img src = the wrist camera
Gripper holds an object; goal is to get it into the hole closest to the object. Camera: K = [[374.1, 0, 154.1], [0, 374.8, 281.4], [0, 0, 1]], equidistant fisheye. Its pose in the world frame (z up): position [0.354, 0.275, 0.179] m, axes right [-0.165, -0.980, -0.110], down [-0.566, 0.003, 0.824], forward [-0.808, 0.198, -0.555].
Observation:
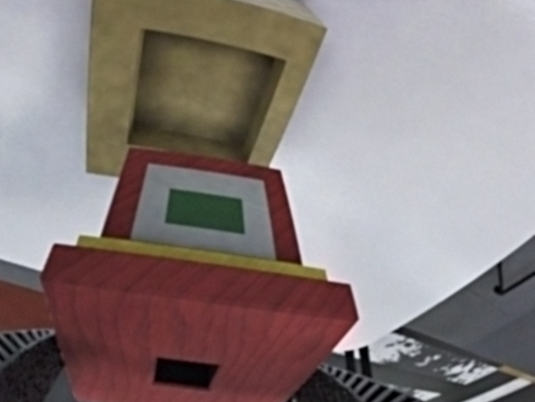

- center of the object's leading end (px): x=195, y=214
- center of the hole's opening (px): x=200, y=102
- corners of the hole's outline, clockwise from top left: x=140, y=28, x=287, y=60, x=246, y=167, x=126, y=144
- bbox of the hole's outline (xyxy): [126, 28, 287, 167]
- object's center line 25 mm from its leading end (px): x=193, y=261
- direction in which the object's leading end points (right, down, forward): [0.12, -0.77, 0.63]
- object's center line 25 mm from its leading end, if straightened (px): x=192, y=265
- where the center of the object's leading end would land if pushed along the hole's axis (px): x=198, y=158
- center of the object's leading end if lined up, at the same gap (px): x=198, y=153

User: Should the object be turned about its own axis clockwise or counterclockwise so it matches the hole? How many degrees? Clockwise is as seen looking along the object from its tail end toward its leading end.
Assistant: 4° clockwise

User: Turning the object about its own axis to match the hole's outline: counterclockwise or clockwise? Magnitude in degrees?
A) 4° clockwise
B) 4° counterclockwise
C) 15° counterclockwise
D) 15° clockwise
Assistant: A

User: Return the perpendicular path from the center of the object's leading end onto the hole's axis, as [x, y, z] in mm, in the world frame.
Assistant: [29.3, -3.4, 0.0]

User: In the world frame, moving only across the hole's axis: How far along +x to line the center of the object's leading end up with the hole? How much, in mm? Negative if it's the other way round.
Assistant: 29

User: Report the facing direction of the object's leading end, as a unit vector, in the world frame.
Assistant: [-0.10, 0.01, -1.00]

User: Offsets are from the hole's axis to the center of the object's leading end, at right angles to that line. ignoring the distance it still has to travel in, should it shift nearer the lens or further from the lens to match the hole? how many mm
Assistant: nearer the lens, 29 mm

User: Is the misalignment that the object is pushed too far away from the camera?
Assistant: Yes

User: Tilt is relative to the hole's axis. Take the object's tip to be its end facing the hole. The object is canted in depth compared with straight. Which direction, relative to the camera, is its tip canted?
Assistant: Away from the camera

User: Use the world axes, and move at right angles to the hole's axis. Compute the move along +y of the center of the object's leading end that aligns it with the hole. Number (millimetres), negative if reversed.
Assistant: -3

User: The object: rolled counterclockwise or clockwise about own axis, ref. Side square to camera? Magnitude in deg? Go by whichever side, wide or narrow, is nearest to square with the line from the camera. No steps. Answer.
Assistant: 6° clockwise

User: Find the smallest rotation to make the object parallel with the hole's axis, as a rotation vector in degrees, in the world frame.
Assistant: [-1, -6, 0]
